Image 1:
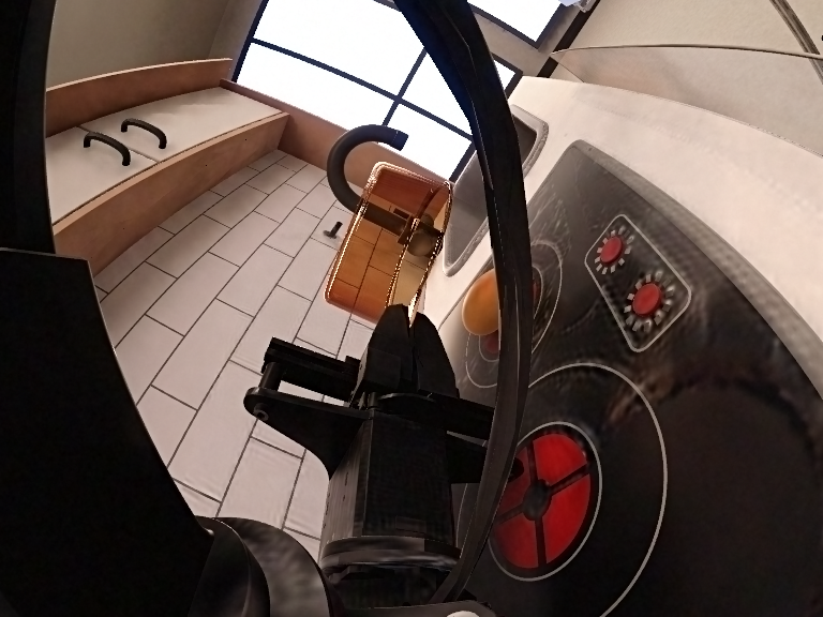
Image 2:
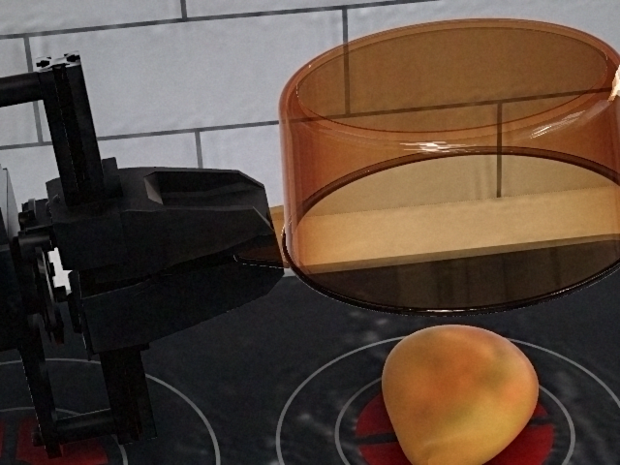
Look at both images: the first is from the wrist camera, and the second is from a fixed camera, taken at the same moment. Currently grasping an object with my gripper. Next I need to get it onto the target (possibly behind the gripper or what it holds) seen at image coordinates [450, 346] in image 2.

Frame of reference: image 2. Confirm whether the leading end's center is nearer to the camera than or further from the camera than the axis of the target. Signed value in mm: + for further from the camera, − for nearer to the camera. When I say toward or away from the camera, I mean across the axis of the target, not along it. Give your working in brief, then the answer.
Image 2: leading end at x=463, y=225, target at x=450, y=346
Image 1: leading end at x=416, y=256, target at x=470, y=293
Let g be the gap along the axis, d the offset away from image 2's camera, and s the offset to the right in image 2
s ≈ 3.2 mm
In image 2 it looks 28.1 mm out along the axis: 0.83 g + 0.56 d = 28.1
In image 1 it looks -4.7 mm across the axis (down is positive): 0.77 d - 0.64 s = -4.7
Solving: g = 36.2 mm, d = -3.4 mm
So: -3.4
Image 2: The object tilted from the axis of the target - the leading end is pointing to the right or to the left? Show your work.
Leading end at x=463, y=225
30 mm back along its center line: x=452, y=106
If it were straight, that would be at x=462, y=108
The difference has a component of 9.9 px to the left
At about 4.5 px/mm, that's 9.9 / 4.5 = 2.2 mm
Its rear end leans asin(2.2 / 30) = 4° that way, so its leading end points to the right
So: right
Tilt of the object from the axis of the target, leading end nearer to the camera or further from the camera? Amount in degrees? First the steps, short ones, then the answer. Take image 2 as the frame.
If it were straight, the object would be seen about 61° from end-on
It's seen about 64° from end-on
Its rear end leans 64 - 61 = 3° further from the camera, so its leading end points nearer to the camera
So: nearer, 3°
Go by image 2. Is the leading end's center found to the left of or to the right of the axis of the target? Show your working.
Leading end at x=463, y=225, target at x=450, y=346
Gap along the axis ≈ 36.1 mm
Pushed straight on, it lands at x=463, y=354
Its miss has a component of 13.2 px to the right
Scale that way ≈ 4.08 px/mm
Offset = 13.2 / 4.08 = 3.2 mm
So: right
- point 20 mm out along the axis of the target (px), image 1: x=439, y=277
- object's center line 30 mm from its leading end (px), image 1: x=363, y=235
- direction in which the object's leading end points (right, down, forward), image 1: [0.91, 0.34, 0.23]
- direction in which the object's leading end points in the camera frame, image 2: [0.12, 0.89, 0.44]
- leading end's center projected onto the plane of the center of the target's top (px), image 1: x=474, y=286
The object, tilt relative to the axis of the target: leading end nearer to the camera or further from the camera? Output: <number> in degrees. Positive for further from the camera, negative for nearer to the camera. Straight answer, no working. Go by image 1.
+2
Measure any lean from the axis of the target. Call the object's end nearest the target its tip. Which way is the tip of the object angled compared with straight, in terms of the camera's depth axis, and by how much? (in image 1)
Away from the camera, 2°
